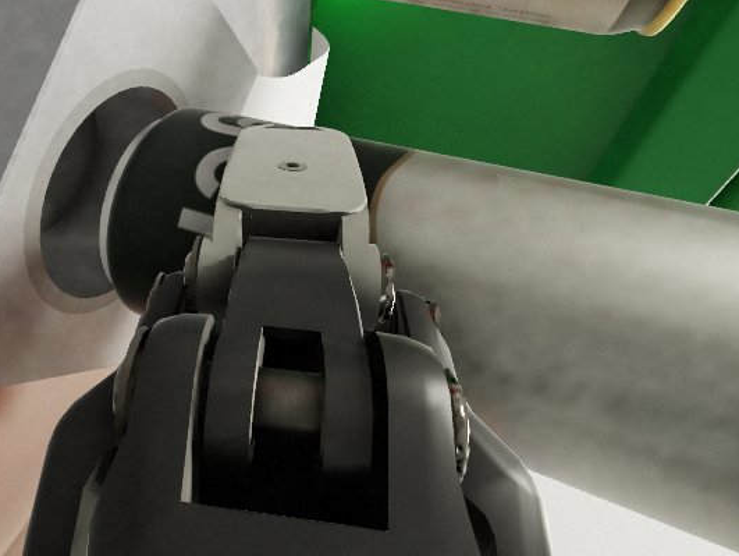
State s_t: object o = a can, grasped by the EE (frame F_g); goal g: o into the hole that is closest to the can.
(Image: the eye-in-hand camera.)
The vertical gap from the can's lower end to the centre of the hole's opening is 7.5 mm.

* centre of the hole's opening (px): (125, 195)
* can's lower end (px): (153, 205)
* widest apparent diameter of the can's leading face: 180 px
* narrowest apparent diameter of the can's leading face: 92 px
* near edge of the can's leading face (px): (103, 184)
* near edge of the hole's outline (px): (54, 166)
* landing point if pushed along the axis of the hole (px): (132, 196)
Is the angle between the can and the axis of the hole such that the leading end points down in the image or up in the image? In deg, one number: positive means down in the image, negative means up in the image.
5
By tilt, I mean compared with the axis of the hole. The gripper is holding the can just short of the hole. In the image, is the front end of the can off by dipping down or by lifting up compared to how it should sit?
down
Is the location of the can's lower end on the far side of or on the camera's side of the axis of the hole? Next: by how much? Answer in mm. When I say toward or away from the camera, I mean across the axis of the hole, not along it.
3 mm to the far side
